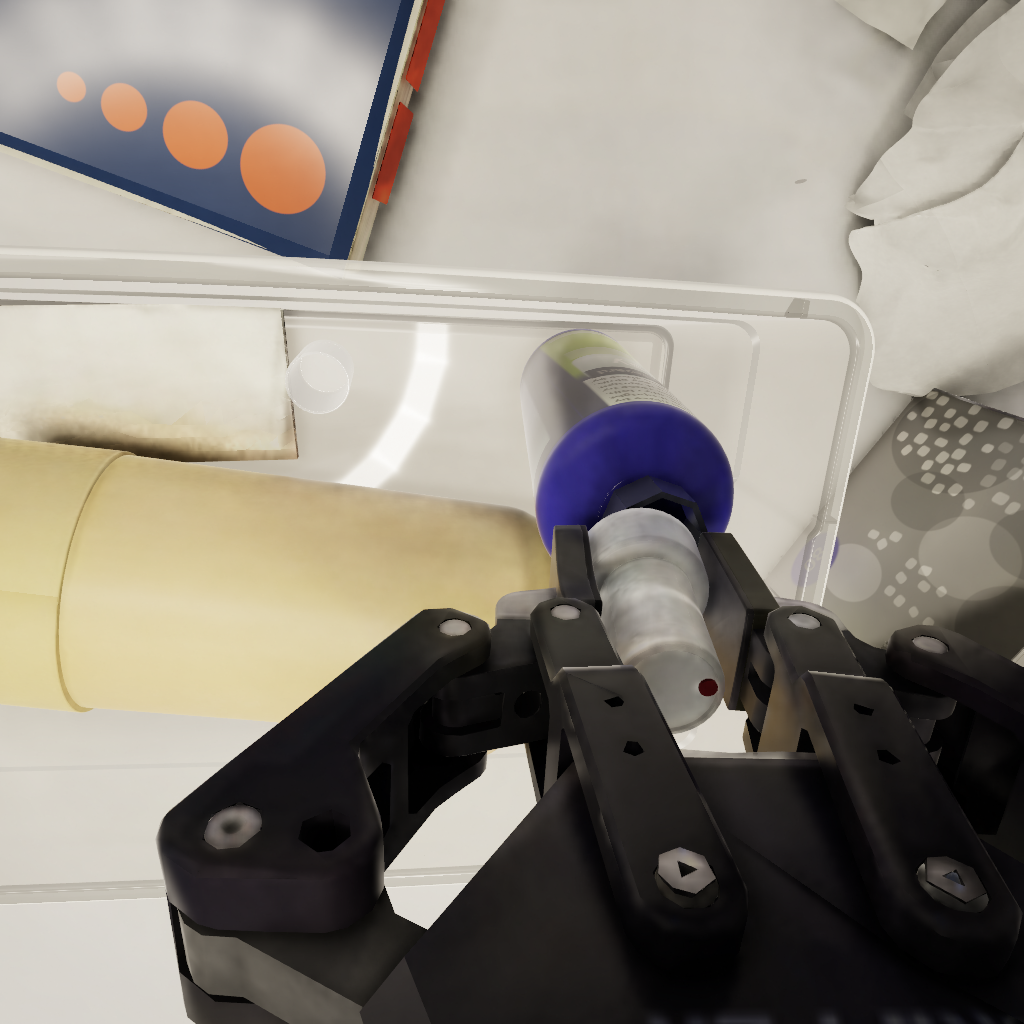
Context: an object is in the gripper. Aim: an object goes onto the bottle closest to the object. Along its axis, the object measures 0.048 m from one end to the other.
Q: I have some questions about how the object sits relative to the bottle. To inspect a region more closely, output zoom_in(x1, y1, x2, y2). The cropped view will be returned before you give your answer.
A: zoom_in(500, 430, 830, 760)
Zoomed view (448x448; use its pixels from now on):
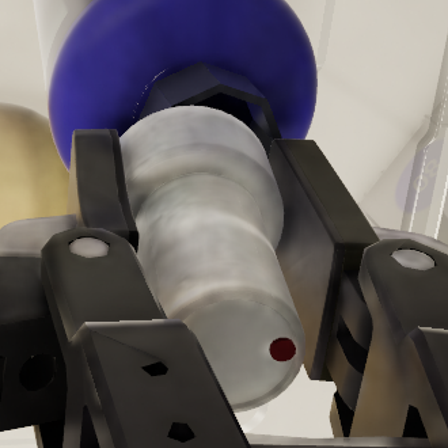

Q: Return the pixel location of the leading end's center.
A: (185, 182)

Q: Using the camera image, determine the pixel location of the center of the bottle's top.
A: (217, 148)

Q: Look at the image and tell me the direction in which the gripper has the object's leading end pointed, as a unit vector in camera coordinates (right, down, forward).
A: [-0.01, -0.39, 0.92]

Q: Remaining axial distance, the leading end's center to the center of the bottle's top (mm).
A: 2.1 mm

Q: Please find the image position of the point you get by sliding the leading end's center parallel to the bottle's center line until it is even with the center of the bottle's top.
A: (181, 177)

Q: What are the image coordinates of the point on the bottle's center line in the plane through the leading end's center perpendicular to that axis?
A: (221, 153)

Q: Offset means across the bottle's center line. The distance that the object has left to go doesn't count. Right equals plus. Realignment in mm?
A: 5.9 mm

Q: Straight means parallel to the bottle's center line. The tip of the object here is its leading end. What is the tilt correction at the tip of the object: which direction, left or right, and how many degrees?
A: Left, 6°

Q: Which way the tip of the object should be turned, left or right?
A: It should be turned to the left.

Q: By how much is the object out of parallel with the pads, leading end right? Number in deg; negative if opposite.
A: 0

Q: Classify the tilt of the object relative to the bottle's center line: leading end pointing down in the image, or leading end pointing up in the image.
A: Up

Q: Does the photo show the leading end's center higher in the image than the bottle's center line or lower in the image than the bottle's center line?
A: Lower

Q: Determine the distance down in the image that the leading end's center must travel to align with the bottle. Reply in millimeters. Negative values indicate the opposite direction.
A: -5.0
